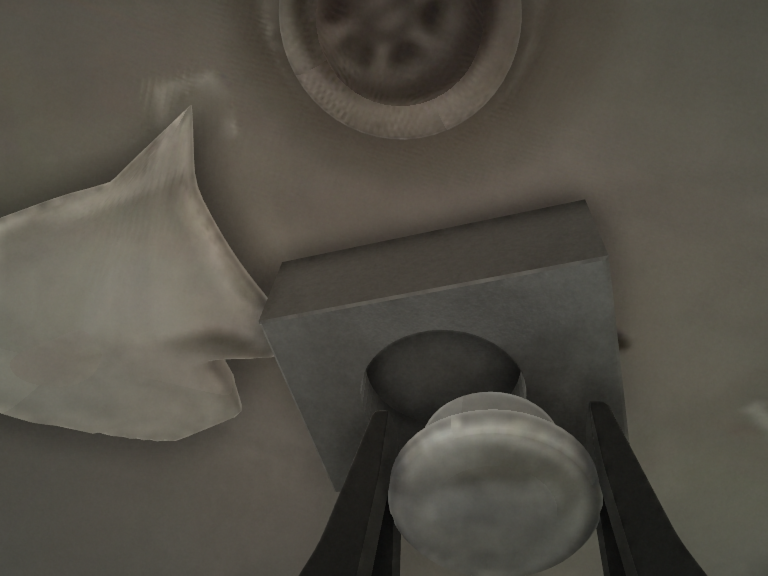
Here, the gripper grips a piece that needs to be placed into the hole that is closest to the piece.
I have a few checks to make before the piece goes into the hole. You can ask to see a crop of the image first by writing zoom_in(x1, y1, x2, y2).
zoom_in(310, 186, 700, 576)
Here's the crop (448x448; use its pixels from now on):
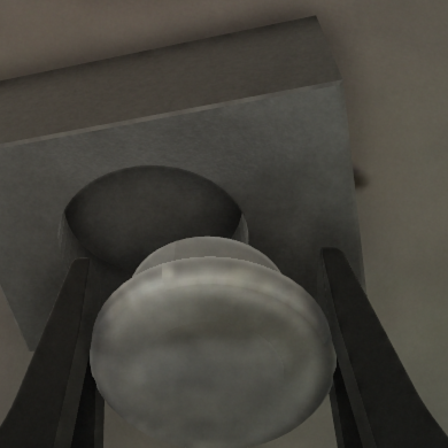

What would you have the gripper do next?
Tilt the piece's rear end 4° away from the viewer, pivoting on its leading end. Shift the piece 10.1 mm to the left and 6.2 mm toward the viewer. Then push it straight in.
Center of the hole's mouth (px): [152, 242]
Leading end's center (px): [207, 300]
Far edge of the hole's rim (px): [156, 309]
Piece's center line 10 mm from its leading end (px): [209, 338]
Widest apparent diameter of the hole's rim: 190 px
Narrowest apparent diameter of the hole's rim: 144 px
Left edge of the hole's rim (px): [58, 244]
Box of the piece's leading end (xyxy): [126, 235, 289, 359]
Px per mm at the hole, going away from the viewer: 3.9
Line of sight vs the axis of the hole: 42°
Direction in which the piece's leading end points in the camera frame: [0.10, -0.48, 0.87]
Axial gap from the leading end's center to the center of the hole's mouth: 9.7 mm
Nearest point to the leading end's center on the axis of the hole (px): [152, 276]
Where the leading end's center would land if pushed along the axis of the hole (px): [204, 264]
